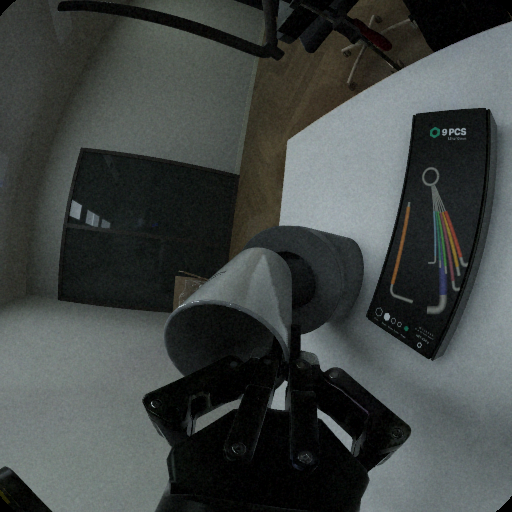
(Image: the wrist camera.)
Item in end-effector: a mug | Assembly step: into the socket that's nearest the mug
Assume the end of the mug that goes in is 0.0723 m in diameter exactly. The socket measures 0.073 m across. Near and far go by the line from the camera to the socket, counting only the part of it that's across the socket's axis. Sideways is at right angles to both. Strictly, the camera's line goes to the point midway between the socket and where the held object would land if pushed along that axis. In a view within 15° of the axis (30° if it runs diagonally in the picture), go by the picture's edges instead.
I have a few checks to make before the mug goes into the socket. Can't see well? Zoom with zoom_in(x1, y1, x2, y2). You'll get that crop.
zoom_in(150, 180, 390, 420)
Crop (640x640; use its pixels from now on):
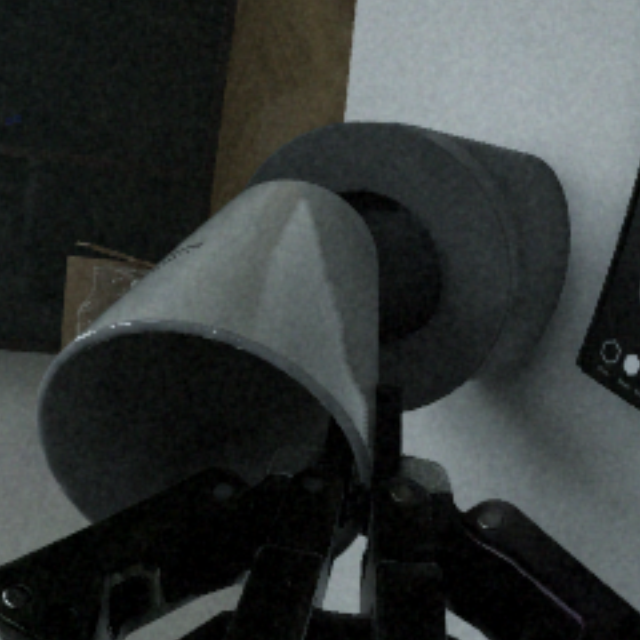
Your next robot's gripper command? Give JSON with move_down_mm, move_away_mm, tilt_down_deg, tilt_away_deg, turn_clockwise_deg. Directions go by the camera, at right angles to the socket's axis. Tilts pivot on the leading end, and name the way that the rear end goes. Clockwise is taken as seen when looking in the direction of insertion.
{"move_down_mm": 18.3, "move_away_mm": -12.6, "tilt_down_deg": -17, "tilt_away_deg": 5, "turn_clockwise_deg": 0}
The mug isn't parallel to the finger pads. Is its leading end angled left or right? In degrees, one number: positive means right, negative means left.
1
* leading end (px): (291, 262)
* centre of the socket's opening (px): (358, 275)
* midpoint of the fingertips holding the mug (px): (367, 409)
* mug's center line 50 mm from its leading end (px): (263, 322)
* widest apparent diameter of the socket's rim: 168 px
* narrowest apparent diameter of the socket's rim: 156 px
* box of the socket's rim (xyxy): [281, 190, 441, 355]
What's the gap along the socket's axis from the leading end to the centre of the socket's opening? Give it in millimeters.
Hard to tell at this size: roughly 2 to 31 mm. A closer look would settle it.
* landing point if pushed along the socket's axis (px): (314, 251)
